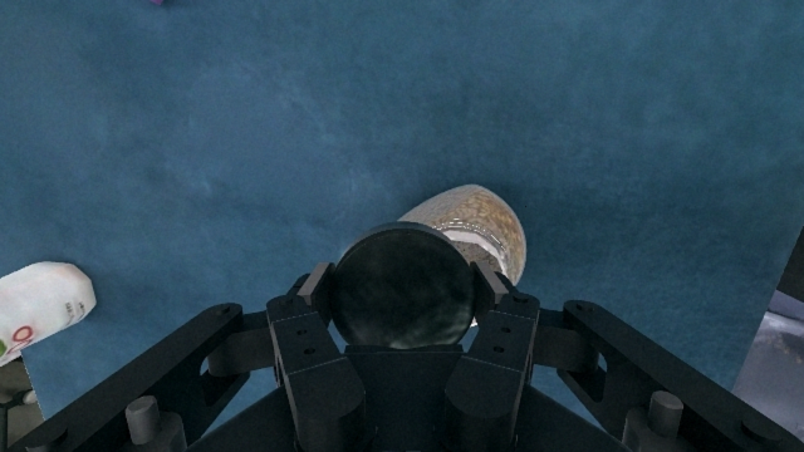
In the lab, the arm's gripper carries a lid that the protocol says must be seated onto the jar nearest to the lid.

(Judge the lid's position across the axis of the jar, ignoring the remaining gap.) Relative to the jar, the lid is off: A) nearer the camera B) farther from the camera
A
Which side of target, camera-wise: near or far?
Near.
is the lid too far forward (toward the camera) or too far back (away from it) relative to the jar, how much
too far forward, 13.7 mm
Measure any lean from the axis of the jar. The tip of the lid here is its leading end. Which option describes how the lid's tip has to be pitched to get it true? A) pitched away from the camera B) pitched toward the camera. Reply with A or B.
B
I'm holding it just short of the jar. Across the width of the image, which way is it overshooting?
To the left.
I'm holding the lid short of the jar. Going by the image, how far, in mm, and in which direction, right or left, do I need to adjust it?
26.9 mm, right
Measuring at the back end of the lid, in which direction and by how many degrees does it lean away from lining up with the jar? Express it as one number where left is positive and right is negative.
-6°
